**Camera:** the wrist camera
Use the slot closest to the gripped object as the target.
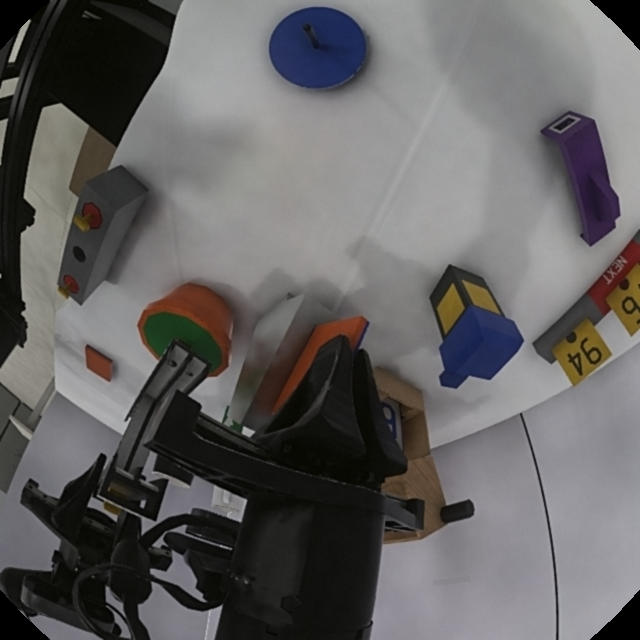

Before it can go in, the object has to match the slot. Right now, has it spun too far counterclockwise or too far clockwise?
clockwise
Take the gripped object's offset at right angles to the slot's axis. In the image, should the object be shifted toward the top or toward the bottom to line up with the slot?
Toward the bottom
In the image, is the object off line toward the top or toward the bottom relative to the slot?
Toward the top
